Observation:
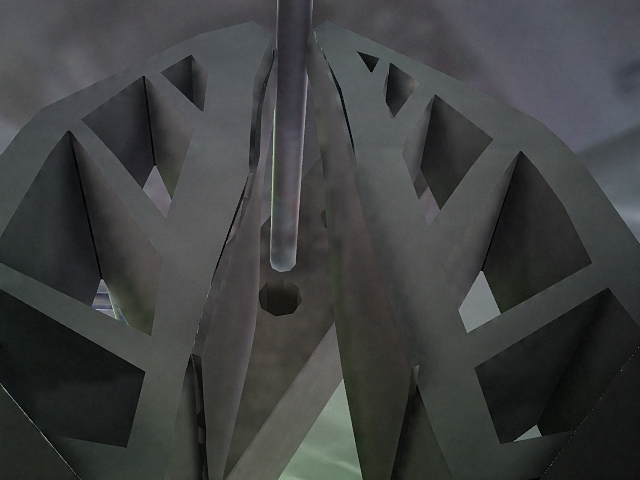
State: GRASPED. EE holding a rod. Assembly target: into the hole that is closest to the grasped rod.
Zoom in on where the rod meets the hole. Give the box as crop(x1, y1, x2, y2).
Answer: crop(170, 140, 410, 380)
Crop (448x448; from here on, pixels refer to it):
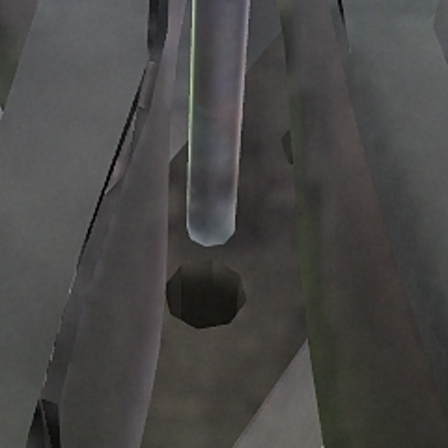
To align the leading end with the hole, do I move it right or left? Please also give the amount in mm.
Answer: 0.2 mm left
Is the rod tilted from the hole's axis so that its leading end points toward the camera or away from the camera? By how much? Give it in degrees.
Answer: 7° toward
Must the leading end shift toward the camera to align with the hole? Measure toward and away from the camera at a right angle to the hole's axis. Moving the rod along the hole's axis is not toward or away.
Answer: yes
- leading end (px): (210, 228)
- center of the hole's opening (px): (205, 293)
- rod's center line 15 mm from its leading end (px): (215, 119)
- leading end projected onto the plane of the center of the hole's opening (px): (210, 236)
